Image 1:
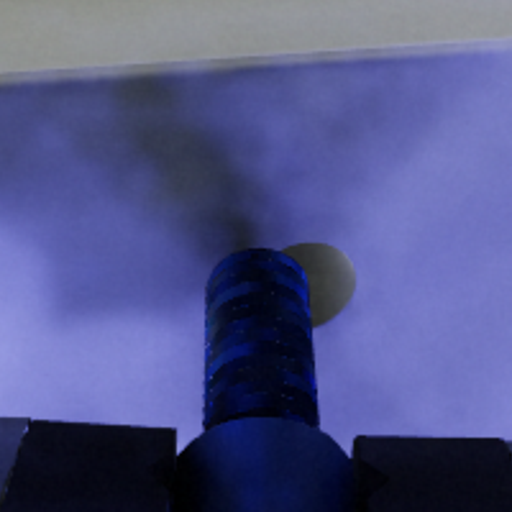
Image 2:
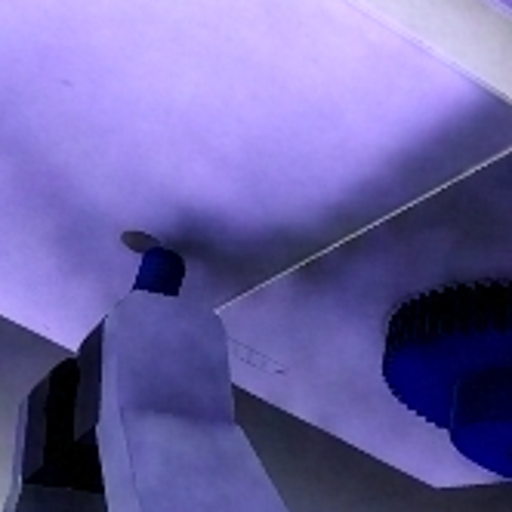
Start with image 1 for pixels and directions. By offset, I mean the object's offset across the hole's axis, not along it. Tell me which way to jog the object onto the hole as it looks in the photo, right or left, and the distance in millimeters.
Right, 3.6 millimeters

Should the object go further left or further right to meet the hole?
right

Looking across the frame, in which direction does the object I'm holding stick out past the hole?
To the left.

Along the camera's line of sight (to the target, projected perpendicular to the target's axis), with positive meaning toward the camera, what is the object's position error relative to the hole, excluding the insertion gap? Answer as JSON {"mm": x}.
{"mm": 5.1}

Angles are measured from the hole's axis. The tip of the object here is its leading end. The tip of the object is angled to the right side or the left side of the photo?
It is angled to the right side.
